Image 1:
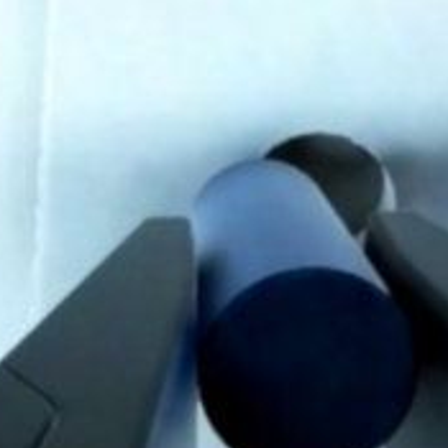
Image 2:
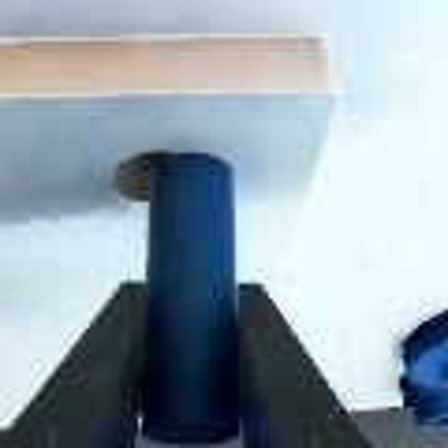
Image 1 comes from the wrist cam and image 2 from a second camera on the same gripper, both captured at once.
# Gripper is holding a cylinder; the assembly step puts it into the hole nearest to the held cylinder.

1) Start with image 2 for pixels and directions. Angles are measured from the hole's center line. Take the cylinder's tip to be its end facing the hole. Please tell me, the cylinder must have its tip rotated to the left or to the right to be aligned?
To the left.

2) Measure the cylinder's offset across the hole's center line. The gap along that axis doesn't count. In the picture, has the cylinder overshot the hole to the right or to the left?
It has overshot to the right.

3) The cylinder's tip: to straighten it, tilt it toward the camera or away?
Away, by 2°.

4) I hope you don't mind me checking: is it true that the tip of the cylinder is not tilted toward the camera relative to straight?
No

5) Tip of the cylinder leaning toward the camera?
Yes

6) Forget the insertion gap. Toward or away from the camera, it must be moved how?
Away from the camera

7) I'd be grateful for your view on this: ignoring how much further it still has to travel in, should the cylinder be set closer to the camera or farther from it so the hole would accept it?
farther

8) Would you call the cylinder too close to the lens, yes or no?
Yes
